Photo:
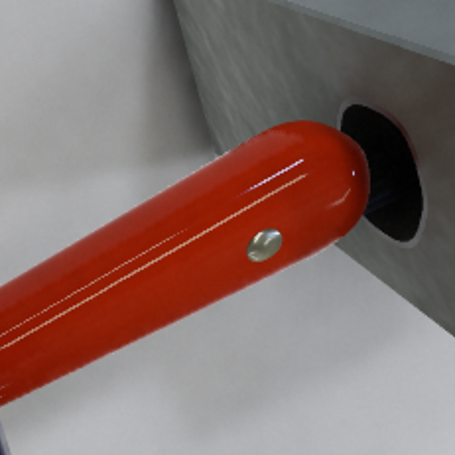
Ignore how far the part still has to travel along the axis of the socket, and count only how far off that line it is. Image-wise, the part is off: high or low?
High

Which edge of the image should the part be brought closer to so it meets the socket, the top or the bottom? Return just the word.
bottom

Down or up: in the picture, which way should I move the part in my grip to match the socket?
down
